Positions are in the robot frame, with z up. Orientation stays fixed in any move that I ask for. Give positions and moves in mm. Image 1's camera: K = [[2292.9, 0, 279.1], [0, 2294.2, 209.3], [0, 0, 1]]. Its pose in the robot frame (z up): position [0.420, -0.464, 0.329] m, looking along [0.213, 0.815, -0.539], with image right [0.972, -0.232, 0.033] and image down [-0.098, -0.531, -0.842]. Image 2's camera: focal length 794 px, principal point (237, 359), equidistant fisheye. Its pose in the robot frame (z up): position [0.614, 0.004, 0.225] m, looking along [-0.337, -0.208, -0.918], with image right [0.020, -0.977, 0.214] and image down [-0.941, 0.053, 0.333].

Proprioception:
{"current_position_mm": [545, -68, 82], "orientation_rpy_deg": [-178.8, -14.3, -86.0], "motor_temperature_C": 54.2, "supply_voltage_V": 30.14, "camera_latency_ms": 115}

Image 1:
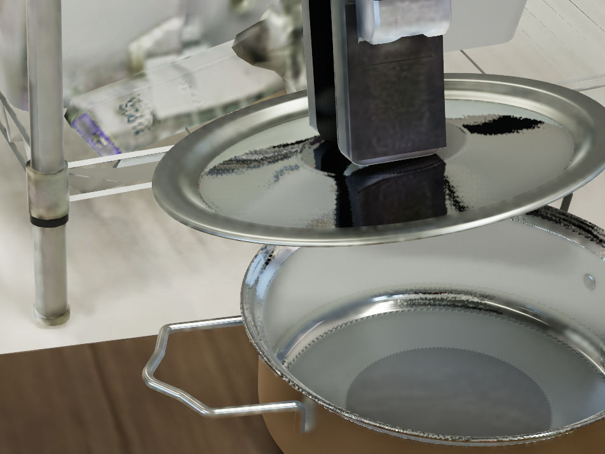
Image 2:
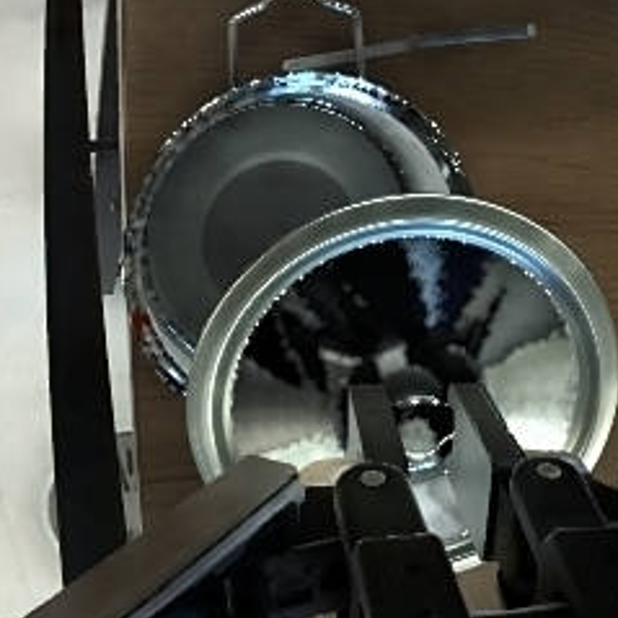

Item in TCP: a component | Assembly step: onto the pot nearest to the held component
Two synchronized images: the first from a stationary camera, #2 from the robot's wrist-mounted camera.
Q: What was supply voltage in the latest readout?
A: 30.14 V

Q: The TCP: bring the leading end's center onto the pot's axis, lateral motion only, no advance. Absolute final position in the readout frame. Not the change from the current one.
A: [568, -58, 82]

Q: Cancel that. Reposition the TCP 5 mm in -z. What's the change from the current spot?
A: [0, 0, -5]
